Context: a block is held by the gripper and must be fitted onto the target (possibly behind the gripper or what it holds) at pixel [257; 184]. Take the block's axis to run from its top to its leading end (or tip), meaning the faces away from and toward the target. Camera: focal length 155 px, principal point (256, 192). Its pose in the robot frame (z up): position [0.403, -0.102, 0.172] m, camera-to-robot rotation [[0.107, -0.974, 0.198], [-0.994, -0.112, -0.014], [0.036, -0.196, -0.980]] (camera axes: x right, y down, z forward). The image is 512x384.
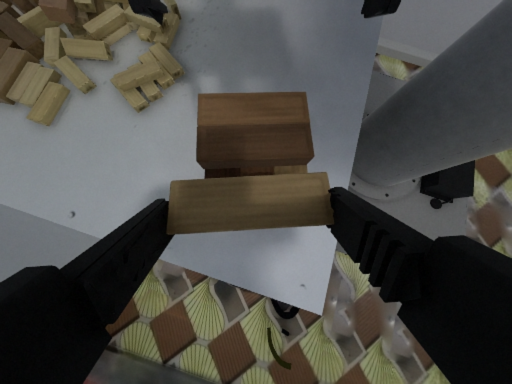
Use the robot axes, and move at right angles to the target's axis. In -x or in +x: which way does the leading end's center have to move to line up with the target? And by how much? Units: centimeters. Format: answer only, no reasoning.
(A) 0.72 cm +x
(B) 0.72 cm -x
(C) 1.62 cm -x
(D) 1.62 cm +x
D
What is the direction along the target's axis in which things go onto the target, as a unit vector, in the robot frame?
[0.00, 0.00, -1.00]
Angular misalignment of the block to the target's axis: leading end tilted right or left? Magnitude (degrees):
Right, 2°
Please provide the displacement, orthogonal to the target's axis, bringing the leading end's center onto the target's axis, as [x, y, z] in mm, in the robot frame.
[16.2, -1.9, 0.0]
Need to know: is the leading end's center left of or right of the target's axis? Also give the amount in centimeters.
Left, 0.36 cm
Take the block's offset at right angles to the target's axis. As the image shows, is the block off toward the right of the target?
No
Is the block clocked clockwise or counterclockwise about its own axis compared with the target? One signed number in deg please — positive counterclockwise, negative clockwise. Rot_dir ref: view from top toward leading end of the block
1
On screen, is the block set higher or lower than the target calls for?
lower
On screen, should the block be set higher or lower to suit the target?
higher
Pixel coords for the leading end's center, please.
(251, 206)
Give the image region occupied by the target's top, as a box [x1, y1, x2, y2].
[238, 166, 276, 203]
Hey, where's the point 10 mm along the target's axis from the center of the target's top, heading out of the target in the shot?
(258, 179)
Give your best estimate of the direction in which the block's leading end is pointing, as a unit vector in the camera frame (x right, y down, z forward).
[0.00, 0.26, 0.97]
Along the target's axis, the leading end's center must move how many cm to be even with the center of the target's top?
Unclear from nearly end-on: about 1.20 to 2.30 cm. A look from the side would settle it.
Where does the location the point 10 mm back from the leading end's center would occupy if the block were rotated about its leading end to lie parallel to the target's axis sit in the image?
(251, 204)
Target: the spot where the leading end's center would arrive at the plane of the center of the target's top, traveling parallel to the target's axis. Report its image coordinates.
(251, 209)
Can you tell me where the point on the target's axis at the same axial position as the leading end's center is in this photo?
(259, 175)
